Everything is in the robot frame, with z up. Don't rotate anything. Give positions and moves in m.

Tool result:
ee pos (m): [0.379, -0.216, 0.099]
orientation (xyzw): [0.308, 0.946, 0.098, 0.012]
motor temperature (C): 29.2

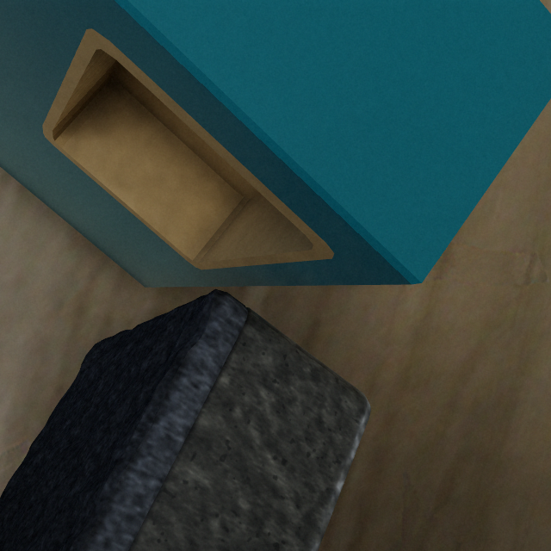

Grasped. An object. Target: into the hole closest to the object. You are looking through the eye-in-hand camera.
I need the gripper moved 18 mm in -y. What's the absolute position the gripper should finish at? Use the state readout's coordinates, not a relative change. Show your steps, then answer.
Now at [0.379, -0.216, 0.099]
Move by [0.000, -0.018, 0.000]
x: 0.379 + 0.000 = 0.379
y: -0.216 - 0.018 = -0.234
z: 0.099 + 0.000 = 0.099
Answer: [0.379, -0.234, 0.099]
